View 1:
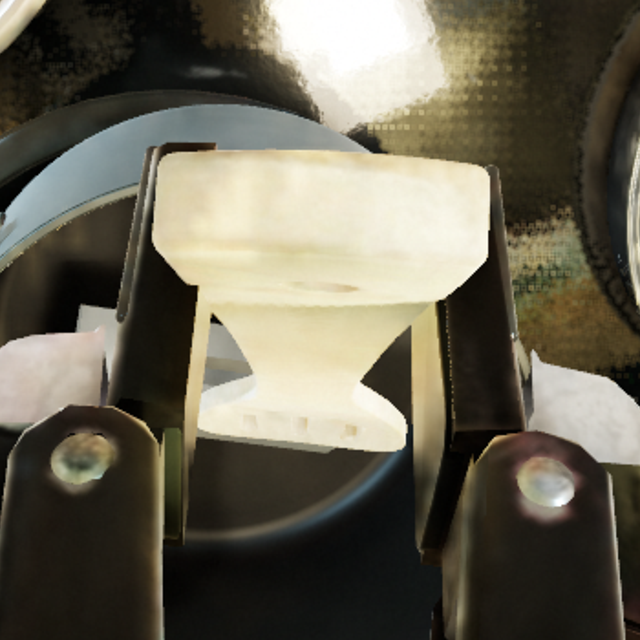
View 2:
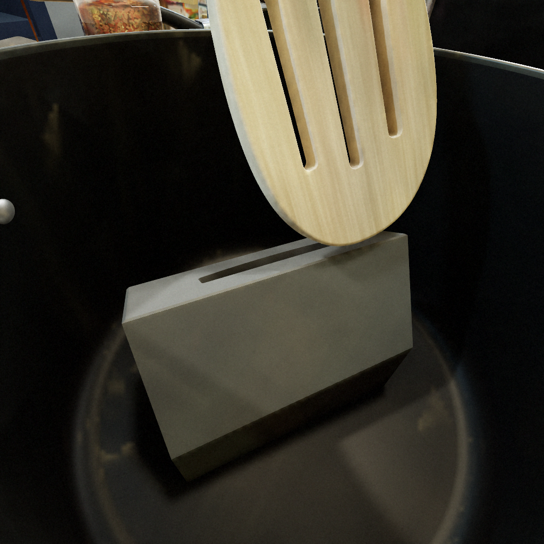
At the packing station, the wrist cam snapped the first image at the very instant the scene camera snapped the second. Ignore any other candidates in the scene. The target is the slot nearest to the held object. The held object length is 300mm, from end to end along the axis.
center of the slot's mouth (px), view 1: [232, 373]
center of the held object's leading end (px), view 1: [297, 433]
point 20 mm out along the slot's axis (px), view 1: [240, 362]
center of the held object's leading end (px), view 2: [364, 236]
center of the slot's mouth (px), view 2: [280, 256]
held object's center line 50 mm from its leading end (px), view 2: [331, 43]
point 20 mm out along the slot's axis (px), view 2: [269, 195]
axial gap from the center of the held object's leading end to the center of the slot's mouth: 3.2 mm
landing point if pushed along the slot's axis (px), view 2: [365, 247]
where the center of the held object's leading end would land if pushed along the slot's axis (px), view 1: [296, 434]
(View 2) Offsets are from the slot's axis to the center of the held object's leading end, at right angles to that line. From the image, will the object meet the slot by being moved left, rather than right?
Yes
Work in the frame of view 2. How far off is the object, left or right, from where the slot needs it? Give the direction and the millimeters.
26.9 mm right
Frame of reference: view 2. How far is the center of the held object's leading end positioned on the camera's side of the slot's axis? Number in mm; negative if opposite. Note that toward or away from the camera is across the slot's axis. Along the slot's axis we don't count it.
3.2
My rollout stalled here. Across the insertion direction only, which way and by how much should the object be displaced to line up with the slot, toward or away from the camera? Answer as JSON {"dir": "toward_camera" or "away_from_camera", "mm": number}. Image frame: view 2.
{"dir": "away_from_camera", "mm": 3.2}
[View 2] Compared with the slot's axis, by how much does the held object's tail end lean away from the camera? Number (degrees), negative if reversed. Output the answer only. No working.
-7
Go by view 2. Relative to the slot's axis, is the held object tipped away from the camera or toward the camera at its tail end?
toward
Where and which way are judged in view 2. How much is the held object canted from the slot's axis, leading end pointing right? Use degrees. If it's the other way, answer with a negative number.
5
